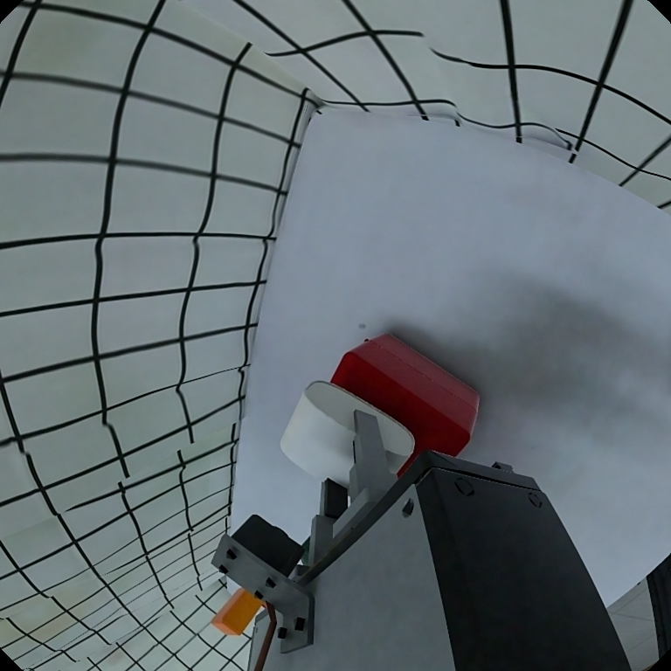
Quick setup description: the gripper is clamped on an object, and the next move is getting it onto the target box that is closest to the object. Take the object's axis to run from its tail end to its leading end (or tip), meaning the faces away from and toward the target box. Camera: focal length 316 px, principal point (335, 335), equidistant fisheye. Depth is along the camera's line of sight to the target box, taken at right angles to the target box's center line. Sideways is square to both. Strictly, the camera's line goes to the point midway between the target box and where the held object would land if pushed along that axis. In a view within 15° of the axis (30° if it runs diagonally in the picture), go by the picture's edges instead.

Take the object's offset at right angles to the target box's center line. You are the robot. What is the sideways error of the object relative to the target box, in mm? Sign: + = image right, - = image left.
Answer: -17.2 mm

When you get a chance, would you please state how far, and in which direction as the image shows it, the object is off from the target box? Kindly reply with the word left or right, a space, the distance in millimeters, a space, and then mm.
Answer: left 17.2 mm

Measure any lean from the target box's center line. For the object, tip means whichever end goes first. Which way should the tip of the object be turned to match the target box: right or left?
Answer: Right

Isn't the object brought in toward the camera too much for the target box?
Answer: Yes
